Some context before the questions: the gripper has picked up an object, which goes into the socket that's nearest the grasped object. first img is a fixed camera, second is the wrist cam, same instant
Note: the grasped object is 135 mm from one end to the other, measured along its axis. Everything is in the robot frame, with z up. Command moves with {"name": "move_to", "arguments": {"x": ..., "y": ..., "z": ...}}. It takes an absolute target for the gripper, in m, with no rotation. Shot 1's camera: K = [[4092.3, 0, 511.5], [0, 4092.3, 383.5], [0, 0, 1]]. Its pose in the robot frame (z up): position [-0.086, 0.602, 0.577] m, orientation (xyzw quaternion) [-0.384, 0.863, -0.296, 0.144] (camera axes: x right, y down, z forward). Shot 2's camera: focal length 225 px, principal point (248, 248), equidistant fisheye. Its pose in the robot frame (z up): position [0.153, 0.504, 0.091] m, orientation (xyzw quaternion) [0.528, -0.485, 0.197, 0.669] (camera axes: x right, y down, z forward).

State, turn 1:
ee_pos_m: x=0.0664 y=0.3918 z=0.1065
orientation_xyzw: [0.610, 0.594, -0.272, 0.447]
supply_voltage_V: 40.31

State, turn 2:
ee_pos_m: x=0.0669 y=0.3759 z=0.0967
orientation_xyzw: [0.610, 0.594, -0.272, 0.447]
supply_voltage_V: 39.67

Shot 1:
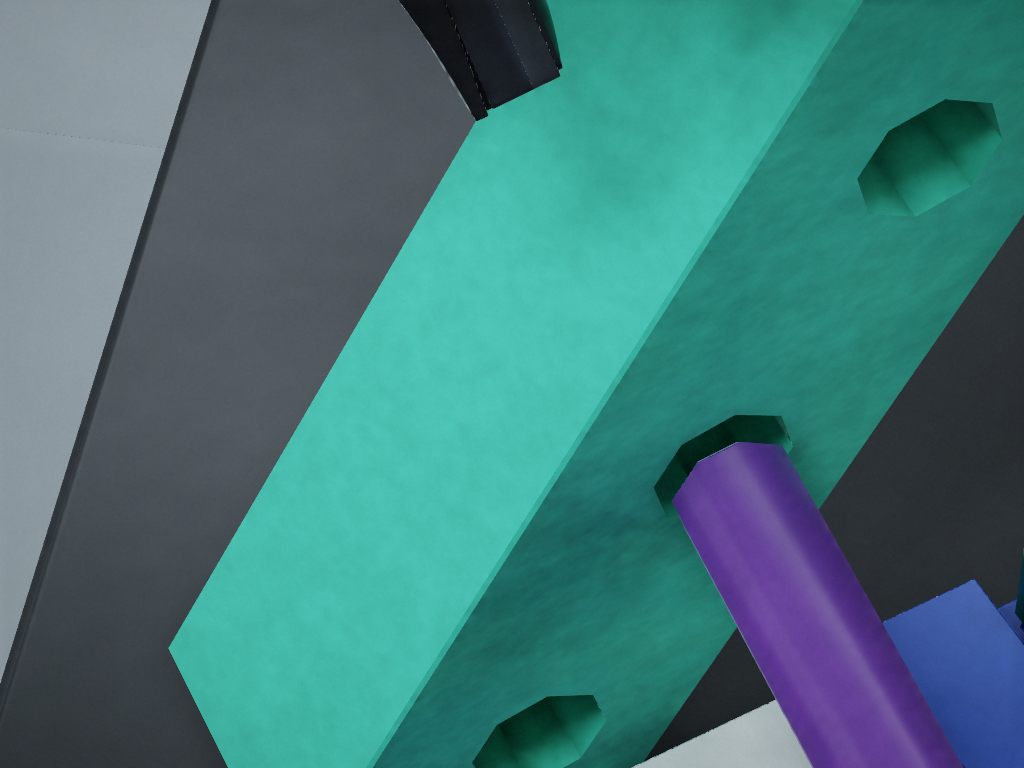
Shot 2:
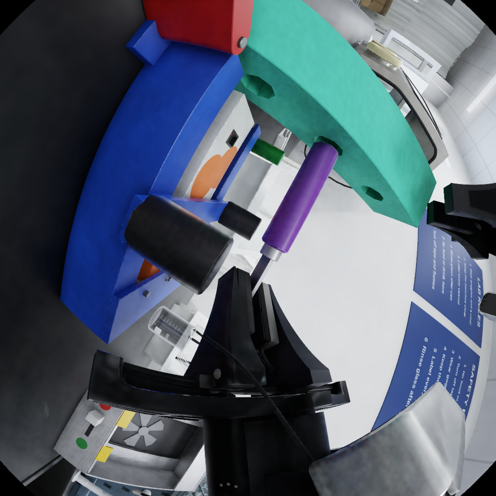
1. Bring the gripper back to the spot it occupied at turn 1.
{"name": "move_to", "arguments": {"x": 0.0664, "y": 0.3918, "z": 0.1065}}
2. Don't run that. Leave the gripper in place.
{"name": "move_to", "arguments": {"x": 0.0669, "y": 0.3759, "z": 0.0967}}
